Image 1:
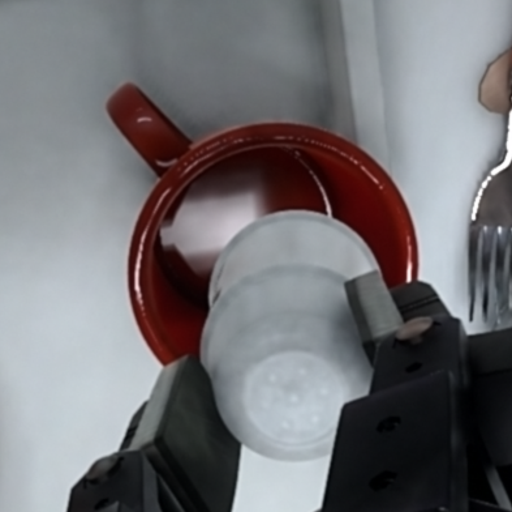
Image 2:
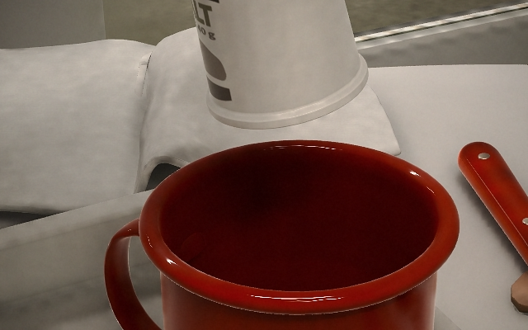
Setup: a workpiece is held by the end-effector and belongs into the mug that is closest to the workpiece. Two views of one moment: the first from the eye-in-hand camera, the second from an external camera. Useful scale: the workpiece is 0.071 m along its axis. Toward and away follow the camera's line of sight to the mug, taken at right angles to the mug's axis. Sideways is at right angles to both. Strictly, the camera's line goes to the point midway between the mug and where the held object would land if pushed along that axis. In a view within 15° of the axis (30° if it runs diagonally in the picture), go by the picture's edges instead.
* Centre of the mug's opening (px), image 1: [280, 279]
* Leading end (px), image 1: [296, 298]
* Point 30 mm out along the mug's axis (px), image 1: [296, 309]
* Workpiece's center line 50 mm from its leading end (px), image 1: [295, 360]
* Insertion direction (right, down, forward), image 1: [-0.18, -0.39, 0.90]
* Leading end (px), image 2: [287, 89]
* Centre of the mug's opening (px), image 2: [300, 212]
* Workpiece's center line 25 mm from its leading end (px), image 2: [268, 7]
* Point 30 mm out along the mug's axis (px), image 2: [297, 118]
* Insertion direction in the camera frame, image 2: [0.03, 0.88, 0.48]
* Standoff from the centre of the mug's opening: 36.8 mm
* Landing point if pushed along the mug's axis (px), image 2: [291, 204]
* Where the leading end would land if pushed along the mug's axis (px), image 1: [277, 262]

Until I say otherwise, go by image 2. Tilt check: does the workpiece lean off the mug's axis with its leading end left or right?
Right

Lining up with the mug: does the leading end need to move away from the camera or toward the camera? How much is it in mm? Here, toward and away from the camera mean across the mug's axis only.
Toward, 4.8 mm

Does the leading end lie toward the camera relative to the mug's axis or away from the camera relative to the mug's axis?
Away
